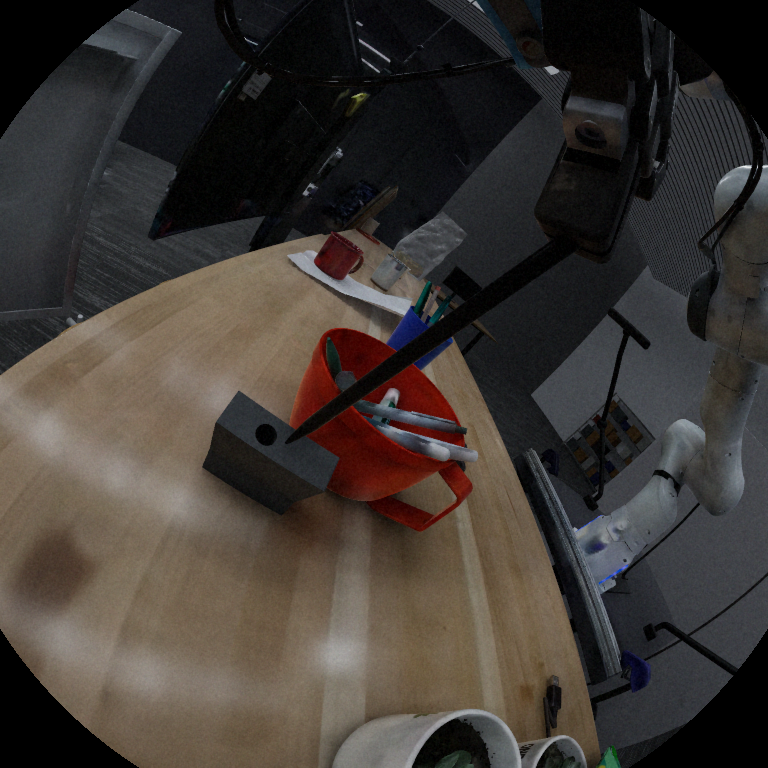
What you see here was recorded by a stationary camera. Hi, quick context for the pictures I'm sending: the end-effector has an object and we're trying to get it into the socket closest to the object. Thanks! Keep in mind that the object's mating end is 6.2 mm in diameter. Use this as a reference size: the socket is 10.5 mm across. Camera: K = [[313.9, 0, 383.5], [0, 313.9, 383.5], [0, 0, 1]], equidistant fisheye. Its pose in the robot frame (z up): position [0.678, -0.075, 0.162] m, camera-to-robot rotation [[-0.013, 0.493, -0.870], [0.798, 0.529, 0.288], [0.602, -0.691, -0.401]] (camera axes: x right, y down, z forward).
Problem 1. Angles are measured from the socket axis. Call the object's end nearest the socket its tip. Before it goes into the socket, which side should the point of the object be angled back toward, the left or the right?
It should be angled back toward the right.
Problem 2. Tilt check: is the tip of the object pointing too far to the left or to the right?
left
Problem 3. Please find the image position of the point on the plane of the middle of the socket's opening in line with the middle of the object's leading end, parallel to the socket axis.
(285, 444)
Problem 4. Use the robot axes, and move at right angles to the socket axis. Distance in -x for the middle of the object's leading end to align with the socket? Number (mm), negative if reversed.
-0.7
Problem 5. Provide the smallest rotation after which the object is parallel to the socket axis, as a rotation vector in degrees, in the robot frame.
[8, 12, -4]
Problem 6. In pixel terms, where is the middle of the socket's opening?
(266, 434)
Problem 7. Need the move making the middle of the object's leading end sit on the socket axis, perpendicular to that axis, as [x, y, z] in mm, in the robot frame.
[0.7, -9.9, -0.3]
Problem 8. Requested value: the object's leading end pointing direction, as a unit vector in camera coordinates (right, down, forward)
[-0.70, 0.48, 0.52]
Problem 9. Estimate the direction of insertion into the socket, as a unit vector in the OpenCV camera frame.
[-0.54, 0.42, 0.73]
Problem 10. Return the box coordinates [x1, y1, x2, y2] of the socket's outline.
[255, 423, 276, 445]
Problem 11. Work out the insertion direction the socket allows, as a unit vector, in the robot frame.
[-0.41, 0.00, -0.91]
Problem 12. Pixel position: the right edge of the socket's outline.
(277, 437)
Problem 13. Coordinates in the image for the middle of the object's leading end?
(286, 442)
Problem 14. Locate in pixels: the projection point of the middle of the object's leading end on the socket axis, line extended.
(267, 433)
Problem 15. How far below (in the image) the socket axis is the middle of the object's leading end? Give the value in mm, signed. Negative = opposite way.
2.3
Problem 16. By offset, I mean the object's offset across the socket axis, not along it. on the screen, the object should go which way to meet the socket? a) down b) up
b
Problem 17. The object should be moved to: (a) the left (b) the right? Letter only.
a
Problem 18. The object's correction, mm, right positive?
-9.6 mm
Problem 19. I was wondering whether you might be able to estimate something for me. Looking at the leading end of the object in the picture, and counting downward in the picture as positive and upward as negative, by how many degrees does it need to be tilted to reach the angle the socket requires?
-8.9°
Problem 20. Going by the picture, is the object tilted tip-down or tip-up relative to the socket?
tip-down
